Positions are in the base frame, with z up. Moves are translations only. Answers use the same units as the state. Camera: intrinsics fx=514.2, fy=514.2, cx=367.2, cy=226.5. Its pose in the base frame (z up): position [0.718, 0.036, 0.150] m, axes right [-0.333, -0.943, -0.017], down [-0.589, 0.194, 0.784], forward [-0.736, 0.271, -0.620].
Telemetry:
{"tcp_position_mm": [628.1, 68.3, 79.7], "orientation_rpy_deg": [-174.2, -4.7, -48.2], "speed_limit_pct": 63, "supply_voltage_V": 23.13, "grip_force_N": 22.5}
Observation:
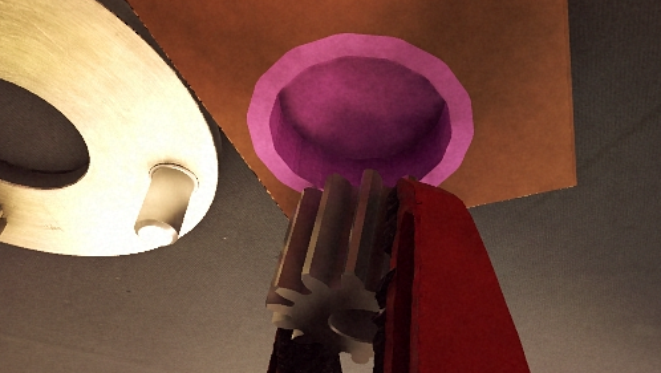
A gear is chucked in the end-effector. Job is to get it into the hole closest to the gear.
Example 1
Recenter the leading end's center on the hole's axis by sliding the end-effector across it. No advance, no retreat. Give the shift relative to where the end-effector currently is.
[8.9, 2.7, 0.0]
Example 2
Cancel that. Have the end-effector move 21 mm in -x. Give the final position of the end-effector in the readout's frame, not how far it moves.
[607.1, 68.3, 79.7]
